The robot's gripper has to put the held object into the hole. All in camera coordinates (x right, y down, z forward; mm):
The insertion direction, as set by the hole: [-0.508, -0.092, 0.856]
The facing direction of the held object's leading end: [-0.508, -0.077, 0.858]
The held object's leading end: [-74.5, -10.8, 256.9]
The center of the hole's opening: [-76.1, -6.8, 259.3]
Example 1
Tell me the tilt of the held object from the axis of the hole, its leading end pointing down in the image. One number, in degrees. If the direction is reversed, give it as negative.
1
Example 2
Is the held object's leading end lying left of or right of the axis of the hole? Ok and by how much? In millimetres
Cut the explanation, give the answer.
right, 0.4 mm
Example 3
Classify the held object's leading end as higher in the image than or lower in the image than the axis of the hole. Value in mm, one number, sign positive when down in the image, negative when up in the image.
-4.3
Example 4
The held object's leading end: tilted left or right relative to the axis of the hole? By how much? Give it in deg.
0°
